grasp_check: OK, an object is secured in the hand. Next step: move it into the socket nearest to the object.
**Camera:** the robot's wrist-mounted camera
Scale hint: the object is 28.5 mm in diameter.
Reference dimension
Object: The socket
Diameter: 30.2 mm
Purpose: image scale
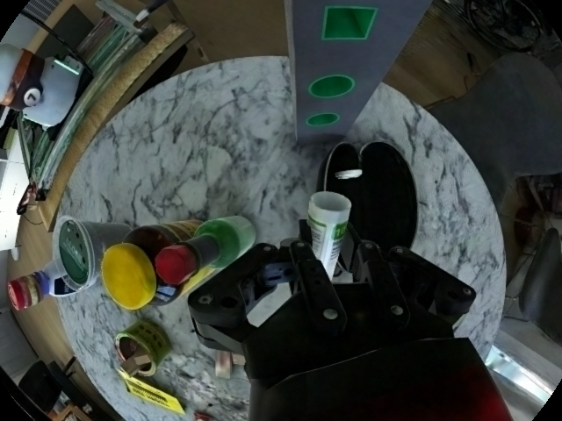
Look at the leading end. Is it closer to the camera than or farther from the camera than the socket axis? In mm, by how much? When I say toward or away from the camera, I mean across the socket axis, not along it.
2.6 mm farther
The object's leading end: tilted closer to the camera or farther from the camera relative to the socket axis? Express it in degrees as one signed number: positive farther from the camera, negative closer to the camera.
-28
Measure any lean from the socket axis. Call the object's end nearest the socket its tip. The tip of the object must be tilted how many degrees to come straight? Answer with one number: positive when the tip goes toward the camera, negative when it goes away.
-28°
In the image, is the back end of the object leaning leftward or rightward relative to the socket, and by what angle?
Leftward, 17°
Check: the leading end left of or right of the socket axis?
Left
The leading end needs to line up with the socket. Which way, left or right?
Right
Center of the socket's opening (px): (331, 87)
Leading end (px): (330, 200)
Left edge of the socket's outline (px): (311, 90)
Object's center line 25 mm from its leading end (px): (325, 230)
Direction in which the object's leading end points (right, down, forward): [0.05, -0.85, -0.52]
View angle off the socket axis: 62°
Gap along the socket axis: 80.1 mm
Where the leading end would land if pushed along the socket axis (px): (312, 92)
